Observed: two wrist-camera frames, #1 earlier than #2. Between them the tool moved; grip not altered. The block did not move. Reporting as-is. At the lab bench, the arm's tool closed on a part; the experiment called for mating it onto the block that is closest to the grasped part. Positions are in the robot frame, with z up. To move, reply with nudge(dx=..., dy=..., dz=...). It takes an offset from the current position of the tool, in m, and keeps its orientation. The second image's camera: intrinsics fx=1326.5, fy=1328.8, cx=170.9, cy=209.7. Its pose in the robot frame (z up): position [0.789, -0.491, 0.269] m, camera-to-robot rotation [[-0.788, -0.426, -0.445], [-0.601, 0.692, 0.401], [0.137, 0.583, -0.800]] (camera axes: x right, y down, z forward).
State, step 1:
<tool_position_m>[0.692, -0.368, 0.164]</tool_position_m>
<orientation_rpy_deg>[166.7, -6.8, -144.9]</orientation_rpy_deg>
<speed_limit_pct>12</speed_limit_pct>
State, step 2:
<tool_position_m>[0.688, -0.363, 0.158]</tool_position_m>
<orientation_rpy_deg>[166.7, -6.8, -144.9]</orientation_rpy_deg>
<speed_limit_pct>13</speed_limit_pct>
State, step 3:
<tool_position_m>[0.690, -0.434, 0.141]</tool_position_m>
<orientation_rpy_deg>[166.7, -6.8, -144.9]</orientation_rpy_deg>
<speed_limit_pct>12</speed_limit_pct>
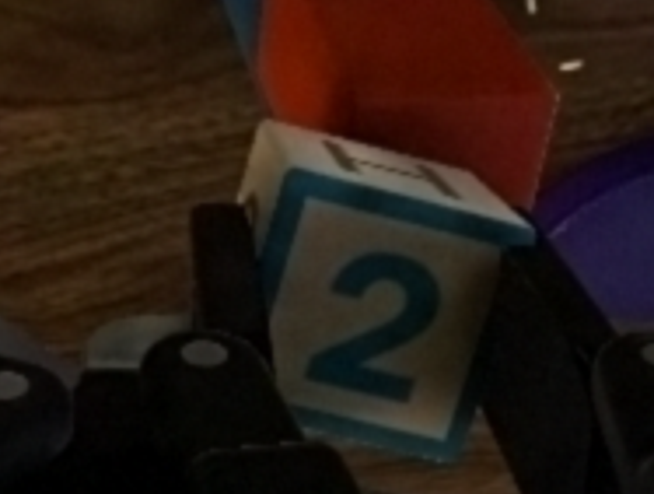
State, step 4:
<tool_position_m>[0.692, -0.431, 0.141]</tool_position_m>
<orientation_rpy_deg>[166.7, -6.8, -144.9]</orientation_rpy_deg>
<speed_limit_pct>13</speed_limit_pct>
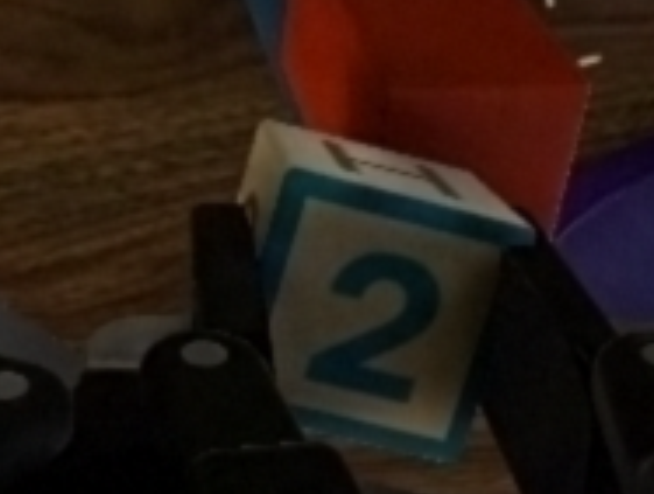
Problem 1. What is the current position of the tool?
[0.692, -0.431, 0.141]
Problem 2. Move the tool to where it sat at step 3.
nudge(dx=-0.002, dy=-0.003, dz=0.000)
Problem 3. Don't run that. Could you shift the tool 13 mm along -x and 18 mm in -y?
nudge(dx=-0.013, dy=-0.018, dz=0.000)
